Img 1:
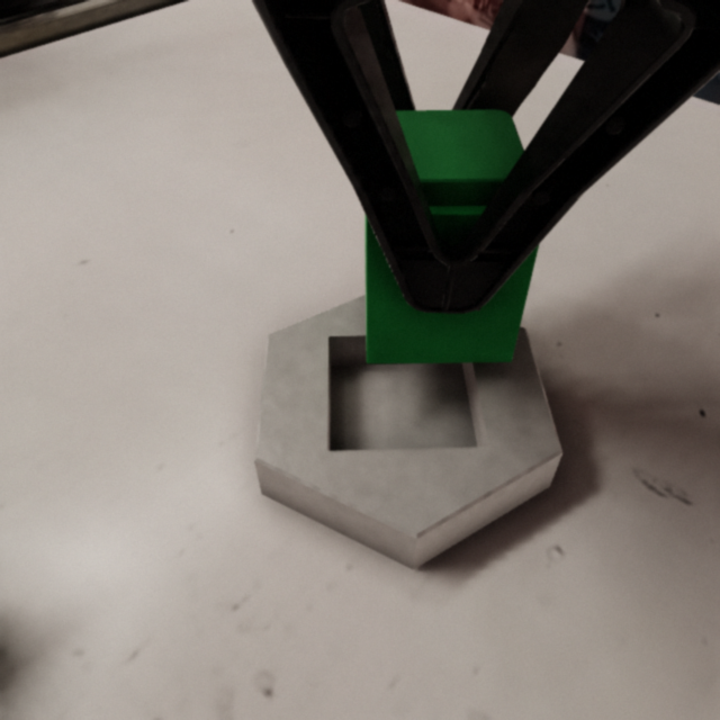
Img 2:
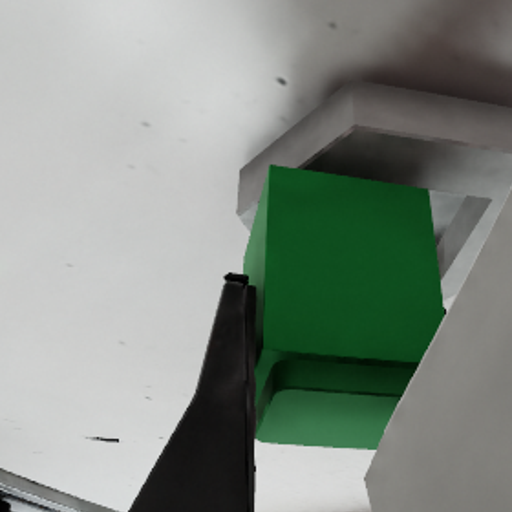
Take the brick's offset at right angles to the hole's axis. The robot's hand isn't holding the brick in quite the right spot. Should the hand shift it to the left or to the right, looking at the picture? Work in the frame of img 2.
It should shift it to the right.
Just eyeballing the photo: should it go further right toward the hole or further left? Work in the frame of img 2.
It should go further right.
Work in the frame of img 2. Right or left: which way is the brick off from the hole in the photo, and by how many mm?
Left, 14.1 mm
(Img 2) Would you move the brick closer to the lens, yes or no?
No
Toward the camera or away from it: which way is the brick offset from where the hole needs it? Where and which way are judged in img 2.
Toward
